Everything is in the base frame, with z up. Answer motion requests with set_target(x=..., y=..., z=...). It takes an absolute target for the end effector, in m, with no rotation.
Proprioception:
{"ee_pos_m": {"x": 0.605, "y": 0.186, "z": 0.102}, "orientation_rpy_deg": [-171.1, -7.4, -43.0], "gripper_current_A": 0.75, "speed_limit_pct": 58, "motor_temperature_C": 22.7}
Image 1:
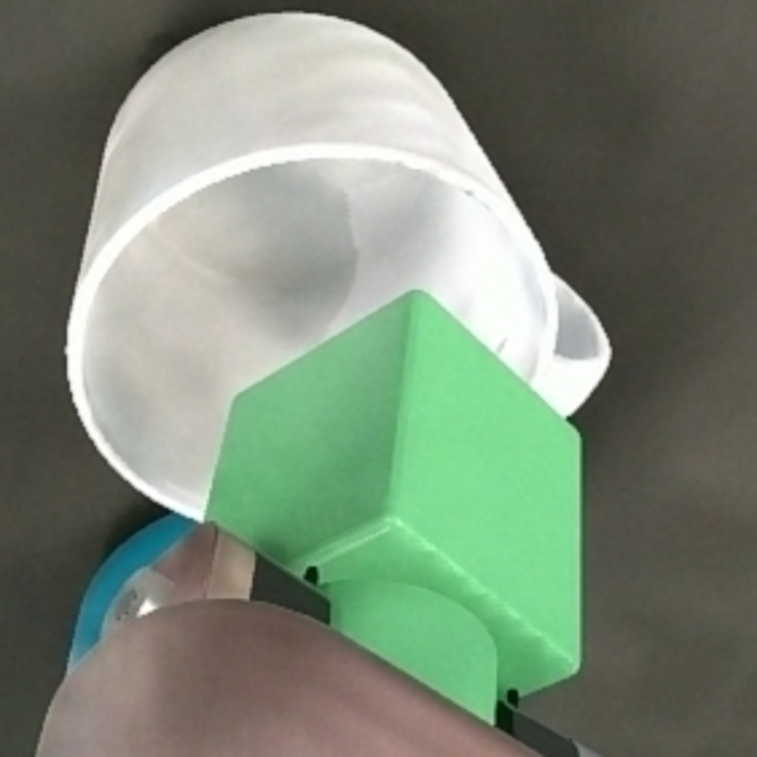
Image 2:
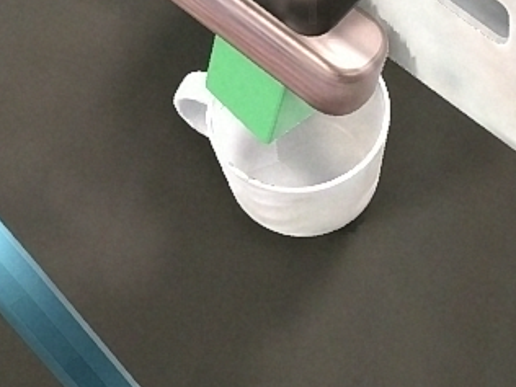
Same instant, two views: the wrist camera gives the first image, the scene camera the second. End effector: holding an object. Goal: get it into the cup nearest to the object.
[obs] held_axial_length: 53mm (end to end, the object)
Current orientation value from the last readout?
[-171.1, -7.4, -43.0]

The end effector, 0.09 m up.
set_target(x=0.605, y=0.186, z=0.192)
